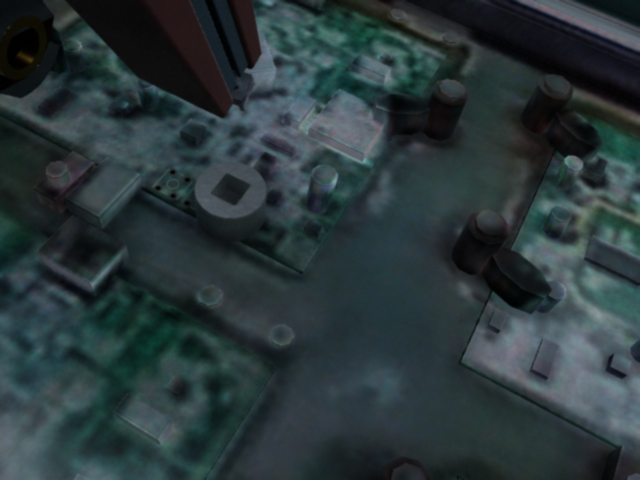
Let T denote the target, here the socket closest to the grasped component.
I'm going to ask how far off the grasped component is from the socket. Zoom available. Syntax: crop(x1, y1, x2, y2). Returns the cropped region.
crop(120, 20, 350, 250)
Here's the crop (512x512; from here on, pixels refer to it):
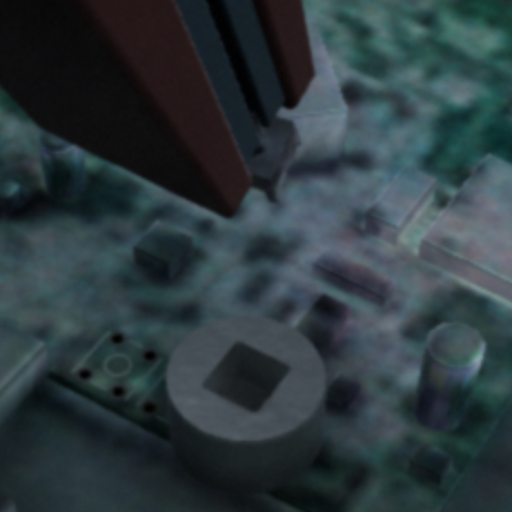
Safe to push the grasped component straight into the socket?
No. Swing the grasped component's top 12° right and 20° away from the camera, pivoting on its bottom. Roll it 8° clockwise, as seen from its top. Shift the grasped component 1.8 mm left and 6.2 mm towards the camera. Then push it straight in.
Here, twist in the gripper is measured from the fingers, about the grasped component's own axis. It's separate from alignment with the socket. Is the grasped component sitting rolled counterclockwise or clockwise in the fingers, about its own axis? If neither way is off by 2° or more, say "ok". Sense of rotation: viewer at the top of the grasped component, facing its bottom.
Counterclockwise
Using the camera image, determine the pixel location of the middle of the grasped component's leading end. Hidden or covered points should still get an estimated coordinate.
(263,165)
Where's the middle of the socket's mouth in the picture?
(246,376)
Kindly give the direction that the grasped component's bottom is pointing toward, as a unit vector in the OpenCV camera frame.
[0.09, 0.22, 0.97]
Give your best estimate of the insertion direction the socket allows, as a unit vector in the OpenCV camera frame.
[-0.11, 0.55, 0.83]
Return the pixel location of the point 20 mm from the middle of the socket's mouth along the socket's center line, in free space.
(245,248)
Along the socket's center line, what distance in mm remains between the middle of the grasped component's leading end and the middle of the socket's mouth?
24.8 mm
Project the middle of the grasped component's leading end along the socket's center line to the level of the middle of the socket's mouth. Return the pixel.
(263,331)
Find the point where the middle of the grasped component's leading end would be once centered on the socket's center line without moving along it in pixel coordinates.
(244,212)
